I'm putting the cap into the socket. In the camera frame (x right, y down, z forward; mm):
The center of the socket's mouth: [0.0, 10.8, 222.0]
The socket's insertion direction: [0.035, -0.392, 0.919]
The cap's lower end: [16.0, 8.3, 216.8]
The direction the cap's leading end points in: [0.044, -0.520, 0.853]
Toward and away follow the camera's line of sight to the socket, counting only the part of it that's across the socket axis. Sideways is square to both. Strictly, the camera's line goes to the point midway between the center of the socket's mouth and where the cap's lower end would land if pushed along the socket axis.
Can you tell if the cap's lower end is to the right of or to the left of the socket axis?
Right

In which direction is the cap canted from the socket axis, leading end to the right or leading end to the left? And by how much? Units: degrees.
Right, 1°

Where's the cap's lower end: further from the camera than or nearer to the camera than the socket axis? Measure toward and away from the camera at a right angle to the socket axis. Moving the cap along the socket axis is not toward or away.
Nearer

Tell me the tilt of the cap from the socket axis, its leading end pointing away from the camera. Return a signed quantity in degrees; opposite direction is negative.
-8
